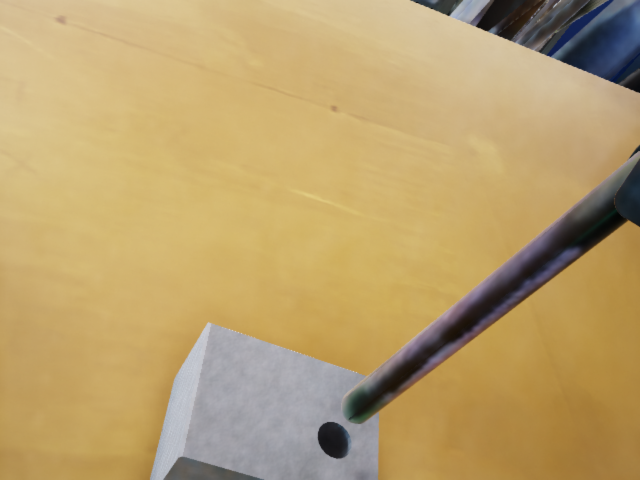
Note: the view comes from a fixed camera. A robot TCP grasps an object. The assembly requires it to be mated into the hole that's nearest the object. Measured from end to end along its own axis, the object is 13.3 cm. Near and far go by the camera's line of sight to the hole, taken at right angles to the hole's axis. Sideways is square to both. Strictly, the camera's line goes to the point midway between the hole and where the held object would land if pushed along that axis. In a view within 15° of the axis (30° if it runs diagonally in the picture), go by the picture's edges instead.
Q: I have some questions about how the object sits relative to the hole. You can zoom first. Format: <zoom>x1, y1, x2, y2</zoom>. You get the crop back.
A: <zoom>270, 330, 420, 480</zoom>
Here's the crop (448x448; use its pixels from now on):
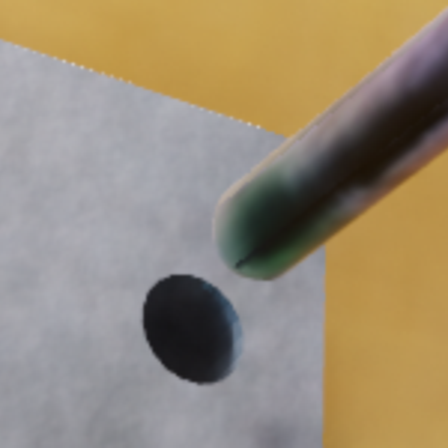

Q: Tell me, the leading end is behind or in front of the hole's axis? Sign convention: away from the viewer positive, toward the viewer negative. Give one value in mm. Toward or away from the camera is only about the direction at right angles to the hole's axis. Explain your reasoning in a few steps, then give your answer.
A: Leading end at (242, 243), hole at (193, 328)
Gap along the axis ≈ 9.7 mm
Pushed straight in, it lands at (195, 292)
Its miss has a component of 26.3 px away from the viewer
Scale that way ≈ 8.48 px/mm
Offset = 26.3 / 8.48 = 3.1 mm
Answer: 3.1

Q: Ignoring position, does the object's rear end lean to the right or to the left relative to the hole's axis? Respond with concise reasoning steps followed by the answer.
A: Leading end at (242, 243)
20 mm back along its center line: (373, 139)
If it were straight, that would be at (349, 131)
The difference has a component of 23.0 px to the right
At about 11.94 px/mm, that's 23.0 / 11.94 = 1.9 mm
Its rear end leans asin(1.9 / 20) = 5° that way, so its leading end points to the left
Answer: Right

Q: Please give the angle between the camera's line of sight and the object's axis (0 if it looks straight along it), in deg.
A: 45°
